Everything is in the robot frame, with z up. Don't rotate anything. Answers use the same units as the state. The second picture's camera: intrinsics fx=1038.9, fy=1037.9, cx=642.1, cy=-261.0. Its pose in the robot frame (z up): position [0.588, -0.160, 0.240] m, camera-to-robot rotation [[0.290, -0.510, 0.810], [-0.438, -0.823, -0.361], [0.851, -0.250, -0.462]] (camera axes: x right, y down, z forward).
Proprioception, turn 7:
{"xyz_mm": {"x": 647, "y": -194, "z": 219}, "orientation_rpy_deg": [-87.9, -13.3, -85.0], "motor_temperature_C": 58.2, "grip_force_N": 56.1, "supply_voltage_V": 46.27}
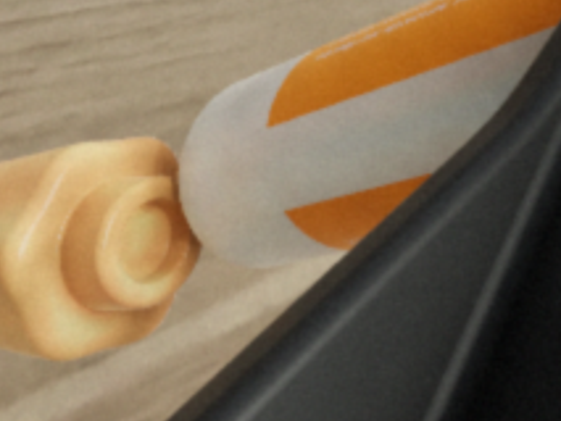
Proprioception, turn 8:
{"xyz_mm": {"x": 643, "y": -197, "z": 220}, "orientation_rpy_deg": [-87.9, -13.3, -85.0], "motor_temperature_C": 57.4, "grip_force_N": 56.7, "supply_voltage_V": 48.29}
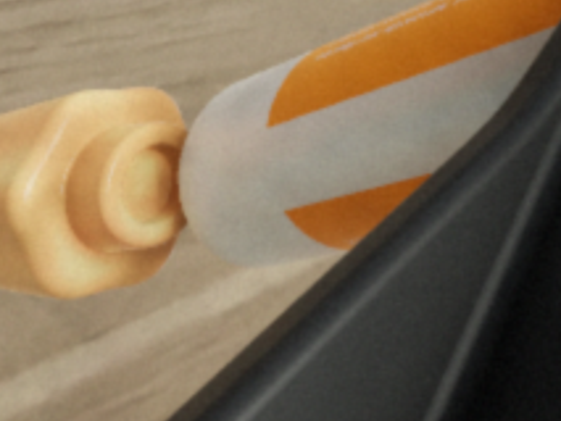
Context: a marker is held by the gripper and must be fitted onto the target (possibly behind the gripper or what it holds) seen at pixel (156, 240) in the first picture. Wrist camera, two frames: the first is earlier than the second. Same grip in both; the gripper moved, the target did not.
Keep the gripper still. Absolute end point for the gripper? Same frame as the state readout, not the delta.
{"x": 643, "y": -197, "z": 220}

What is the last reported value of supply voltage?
48.29 V
